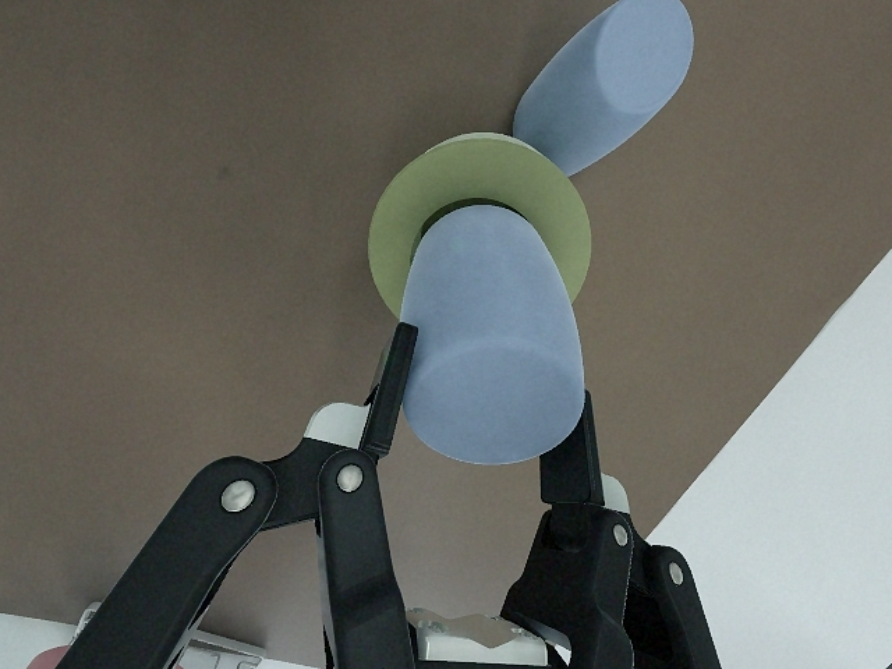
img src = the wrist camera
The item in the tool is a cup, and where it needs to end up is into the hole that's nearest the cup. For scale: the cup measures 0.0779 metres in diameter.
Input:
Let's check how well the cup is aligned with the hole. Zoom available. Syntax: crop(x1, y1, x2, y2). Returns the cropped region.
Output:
crop(280, 90, 660, 470)
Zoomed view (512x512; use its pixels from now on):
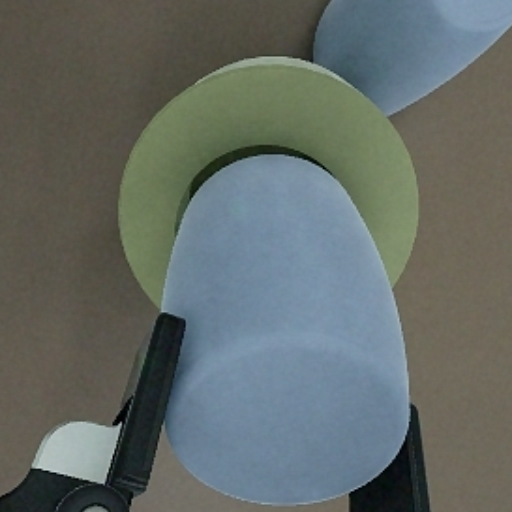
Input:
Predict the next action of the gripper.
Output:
Swing the cup's tail end 3 deg left and 3 deg away from the camera, pivoting on its leading end. Move the cup 2.9 mm left and 1.7 mm towards the camera. Then slide it straight in.
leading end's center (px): [267, 250]
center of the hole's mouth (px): [261, 239]
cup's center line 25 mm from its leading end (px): [269, 275]
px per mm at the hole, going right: 2.2
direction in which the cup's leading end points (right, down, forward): [0.06, -0.55, 0.84]
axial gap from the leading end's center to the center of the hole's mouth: 7.0 mm
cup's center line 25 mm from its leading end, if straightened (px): [266, 278]
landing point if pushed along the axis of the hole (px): [268, 243]
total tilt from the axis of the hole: 5 deg
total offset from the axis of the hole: 3.4 mm
